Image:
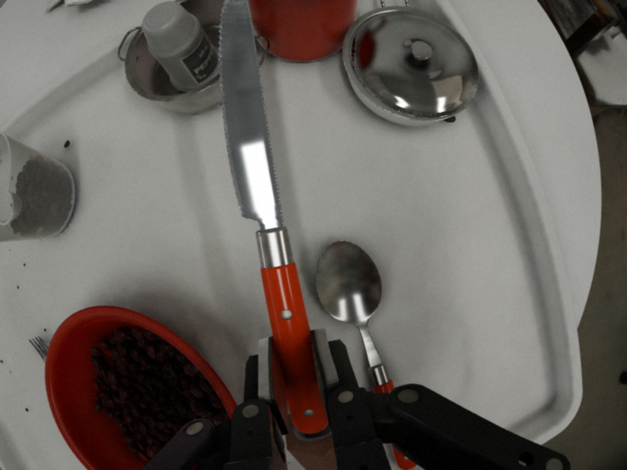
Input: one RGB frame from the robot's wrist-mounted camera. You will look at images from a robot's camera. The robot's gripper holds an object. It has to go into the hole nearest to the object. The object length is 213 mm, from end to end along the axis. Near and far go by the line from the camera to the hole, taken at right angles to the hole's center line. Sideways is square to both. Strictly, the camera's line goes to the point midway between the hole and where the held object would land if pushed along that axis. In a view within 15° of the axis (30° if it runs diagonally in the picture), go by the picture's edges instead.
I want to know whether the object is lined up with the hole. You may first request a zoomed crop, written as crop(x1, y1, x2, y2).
crop(220, 250, 440, 470)
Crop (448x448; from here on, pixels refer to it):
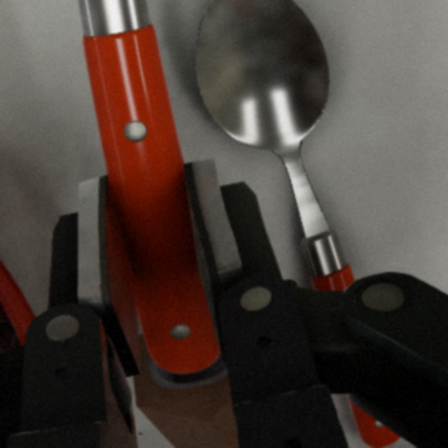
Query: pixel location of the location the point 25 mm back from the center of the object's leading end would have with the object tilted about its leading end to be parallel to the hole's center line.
(156, 314)
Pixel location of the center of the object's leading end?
(191, 366)
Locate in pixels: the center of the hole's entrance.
(196, 355)
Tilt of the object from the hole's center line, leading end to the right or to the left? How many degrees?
14° left
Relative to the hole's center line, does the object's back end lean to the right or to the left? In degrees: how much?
14° right
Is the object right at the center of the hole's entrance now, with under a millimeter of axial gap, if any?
No
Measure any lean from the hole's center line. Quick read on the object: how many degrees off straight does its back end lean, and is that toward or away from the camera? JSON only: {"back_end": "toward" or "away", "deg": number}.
{"back_end": "away", "deg": 12}
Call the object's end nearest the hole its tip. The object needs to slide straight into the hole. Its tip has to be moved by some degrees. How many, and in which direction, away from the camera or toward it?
12 degrees, away from the camera.
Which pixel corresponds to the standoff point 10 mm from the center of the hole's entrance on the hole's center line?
(184, 337)
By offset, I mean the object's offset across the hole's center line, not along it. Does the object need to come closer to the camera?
No.
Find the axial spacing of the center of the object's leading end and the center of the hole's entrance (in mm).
12
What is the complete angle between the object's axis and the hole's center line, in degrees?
19
